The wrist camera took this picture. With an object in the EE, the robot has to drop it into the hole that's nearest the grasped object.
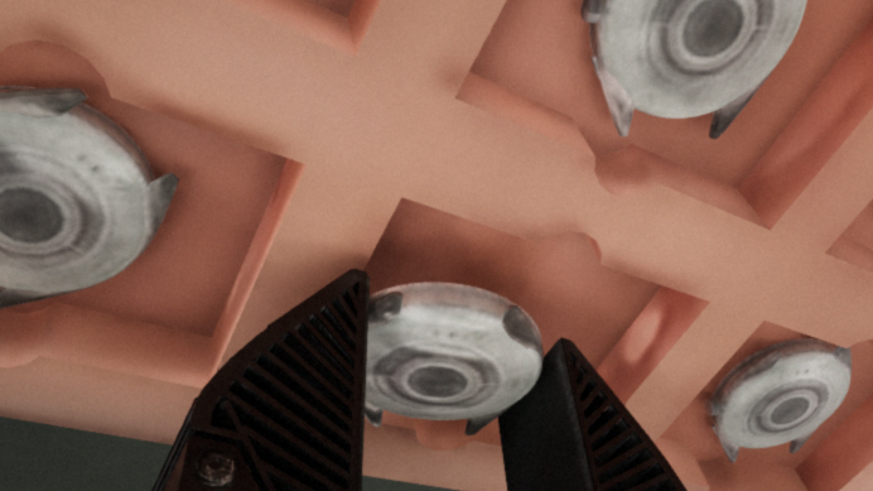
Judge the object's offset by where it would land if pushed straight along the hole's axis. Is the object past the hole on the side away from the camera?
No
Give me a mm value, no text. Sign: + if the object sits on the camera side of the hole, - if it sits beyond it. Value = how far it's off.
18.0
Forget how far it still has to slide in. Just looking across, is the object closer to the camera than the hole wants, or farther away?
closer
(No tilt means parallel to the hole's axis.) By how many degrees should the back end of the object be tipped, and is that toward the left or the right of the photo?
15°, toward the right.
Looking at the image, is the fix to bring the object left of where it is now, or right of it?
The fix is to bring it right.
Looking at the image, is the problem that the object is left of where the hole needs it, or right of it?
It's left of it.
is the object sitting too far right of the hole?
no
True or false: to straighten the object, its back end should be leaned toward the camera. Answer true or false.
true
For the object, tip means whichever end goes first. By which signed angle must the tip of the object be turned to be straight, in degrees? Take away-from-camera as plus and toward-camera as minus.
+9°
